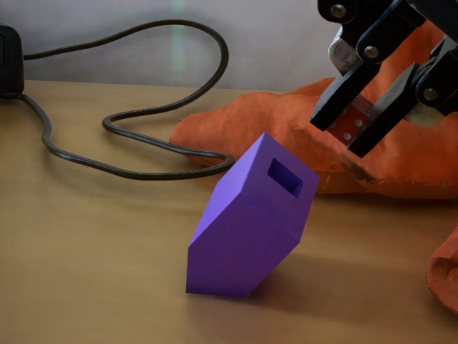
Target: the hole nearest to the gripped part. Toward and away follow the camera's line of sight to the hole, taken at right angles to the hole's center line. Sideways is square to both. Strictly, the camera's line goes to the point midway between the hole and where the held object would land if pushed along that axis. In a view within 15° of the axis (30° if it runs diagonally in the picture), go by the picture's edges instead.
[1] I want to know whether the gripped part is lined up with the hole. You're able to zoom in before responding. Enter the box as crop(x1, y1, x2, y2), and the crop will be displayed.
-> crop(220, 60, 380, 220)
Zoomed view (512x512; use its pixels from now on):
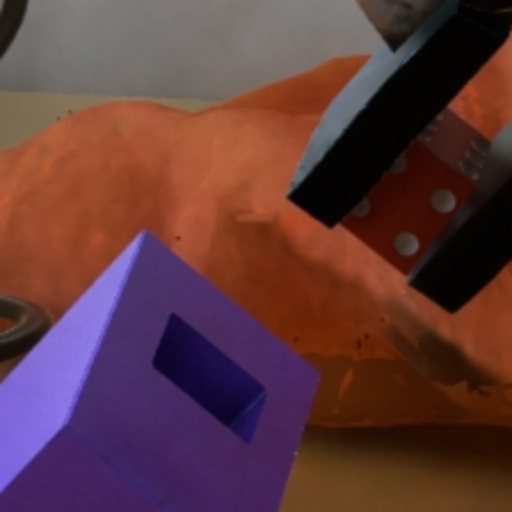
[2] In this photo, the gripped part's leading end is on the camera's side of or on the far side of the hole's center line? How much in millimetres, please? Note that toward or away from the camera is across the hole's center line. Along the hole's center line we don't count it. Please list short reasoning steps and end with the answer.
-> Leading end at (378, 225), hole at (210, 377)
Gap along the axis ≈ 27.4 mm
Pushed straight in, it lands at (235, 375)
Its miss has a component of 19.0 px away from the camera
Scale that way ≈ 3.48 px/mm
Offset = 19.0 / 3.48 = 5.5 mm
Answer: Far side, 5.5 mm
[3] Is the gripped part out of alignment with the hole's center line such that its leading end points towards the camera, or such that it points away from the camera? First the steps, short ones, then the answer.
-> Leading end at (378, 225)
10 mm back along its center line: (428, 166)
If it were straight, that would be at (432, 169)
The difference has a component of 1.3 px towards the camera
At about 3.1 px/mm, that's 1.3 / 3.1 = 0.4 mm
Its tail end leans asin(0.4 / 10) = 2° that way, so its leading end points away from the camera
Answer: Away
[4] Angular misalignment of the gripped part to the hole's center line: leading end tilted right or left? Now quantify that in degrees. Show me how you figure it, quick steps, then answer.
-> Leading end at (378, 225)
10 mm back along its center line: (428, 166)
If it were straight, that would be at (432, 169)
The difference has a component of 4.7 px left
At about 8.43 px/mm, that's 4.7 / 8.43 = 0.6 mm
Its tail end leans asin(0.6 / 10) = 3° that way, so its leading end points right
Answer: Right, 3°
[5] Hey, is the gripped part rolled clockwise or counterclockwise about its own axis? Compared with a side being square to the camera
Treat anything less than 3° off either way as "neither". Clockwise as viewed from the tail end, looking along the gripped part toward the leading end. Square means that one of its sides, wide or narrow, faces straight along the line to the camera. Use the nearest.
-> Counterclockwise
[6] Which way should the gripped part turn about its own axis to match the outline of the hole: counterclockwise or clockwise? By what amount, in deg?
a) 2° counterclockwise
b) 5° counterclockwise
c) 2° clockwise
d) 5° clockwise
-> b
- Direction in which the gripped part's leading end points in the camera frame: [-0.55, 0.68, 0.48]
